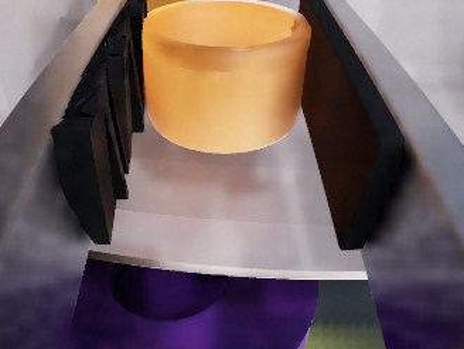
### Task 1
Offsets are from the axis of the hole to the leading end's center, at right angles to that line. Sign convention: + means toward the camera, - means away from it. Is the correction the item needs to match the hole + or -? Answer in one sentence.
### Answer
The correction is +.

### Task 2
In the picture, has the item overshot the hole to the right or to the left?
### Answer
It has overshot to the right.
